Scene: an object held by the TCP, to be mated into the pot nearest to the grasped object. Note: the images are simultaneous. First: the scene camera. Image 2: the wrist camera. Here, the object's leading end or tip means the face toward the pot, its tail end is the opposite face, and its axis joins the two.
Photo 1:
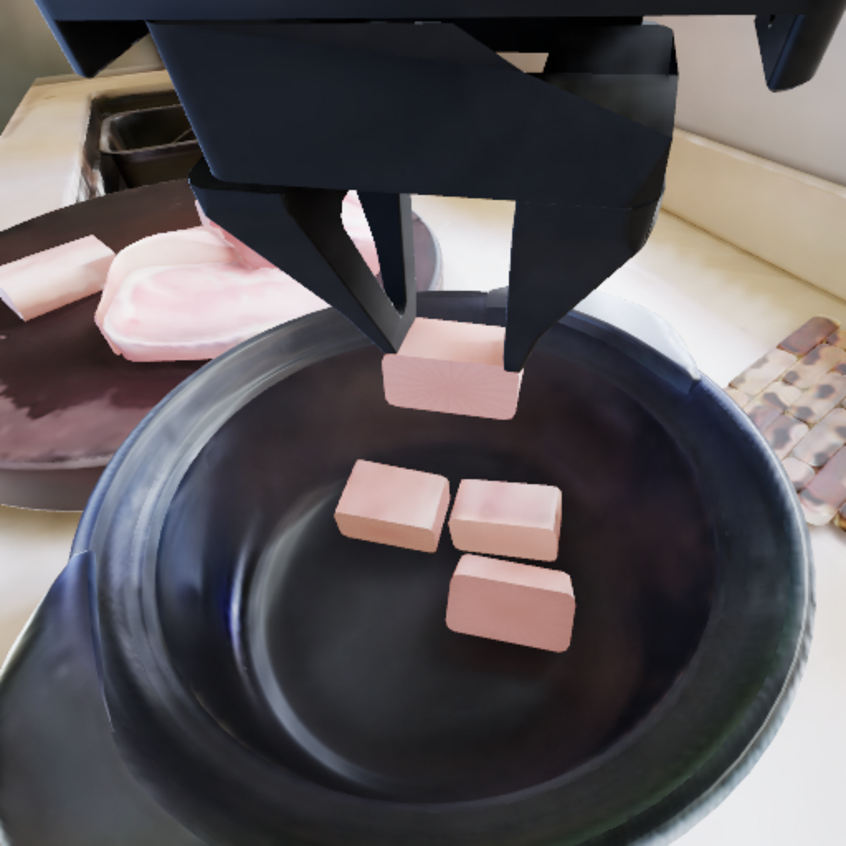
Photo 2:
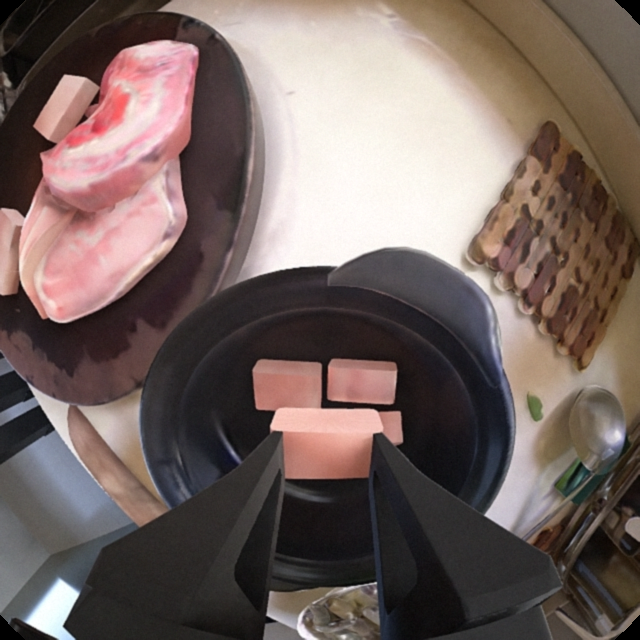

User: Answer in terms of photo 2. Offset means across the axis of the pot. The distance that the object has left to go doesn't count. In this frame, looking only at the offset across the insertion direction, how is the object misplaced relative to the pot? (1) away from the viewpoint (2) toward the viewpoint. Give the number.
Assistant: 2
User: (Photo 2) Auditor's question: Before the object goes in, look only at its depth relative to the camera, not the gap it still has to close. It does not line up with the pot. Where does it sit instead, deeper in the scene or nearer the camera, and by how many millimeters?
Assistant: Nearer the camera, 27.7 mm
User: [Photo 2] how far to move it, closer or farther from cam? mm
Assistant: farther, 27.7 mm
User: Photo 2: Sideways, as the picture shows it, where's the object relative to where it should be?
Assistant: Too far right
